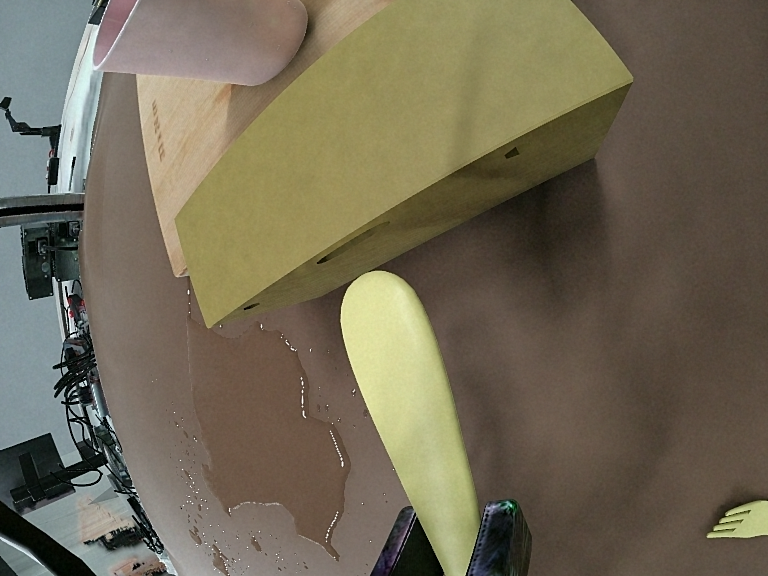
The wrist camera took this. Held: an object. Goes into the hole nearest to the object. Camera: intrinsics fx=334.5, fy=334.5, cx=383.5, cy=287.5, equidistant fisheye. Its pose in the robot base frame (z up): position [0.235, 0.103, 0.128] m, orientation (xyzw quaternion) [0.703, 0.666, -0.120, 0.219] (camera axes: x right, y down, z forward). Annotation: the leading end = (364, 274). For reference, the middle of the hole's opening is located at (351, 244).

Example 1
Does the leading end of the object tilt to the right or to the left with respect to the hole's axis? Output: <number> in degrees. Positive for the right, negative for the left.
5

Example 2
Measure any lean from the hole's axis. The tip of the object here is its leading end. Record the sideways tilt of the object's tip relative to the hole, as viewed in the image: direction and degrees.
Right, 5°

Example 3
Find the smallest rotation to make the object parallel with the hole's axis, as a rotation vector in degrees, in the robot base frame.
[-3, 9, 1]

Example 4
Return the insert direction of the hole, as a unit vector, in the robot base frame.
[-0.93, -0.37, 0.00]

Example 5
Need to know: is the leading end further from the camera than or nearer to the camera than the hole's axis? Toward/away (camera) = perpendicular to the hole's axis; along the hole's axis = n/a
nearer

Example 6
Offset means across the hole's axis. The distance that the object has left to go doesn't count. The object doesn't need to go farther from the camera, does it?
Yes, it does.

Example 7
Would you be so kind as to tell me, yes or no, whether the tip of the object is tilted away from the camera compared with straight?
Yes

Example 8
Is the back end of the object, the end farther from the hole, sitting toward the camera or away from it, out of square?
Toward the camera

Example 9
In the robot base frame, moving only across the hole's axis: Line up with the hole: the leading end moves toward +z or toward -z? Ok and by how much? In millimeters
-z, 2 mm

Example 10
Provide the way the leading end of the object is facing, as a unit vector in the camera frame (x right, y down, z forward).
[-0.31, -0.93, 0.20]

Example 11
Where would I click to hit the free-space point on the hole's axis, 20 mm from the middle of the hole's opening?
(383, 318)

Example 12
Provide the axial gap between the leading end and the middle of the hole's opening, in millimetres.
9 mm

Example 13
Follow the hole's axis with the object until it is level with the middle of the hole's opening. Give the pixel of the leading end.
(350, 241)

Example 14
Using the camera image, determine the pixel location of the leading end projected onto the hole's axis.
(364, 275)

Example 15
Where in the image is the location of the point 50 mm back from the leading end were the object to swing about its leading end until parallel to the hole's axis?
(445, 457)
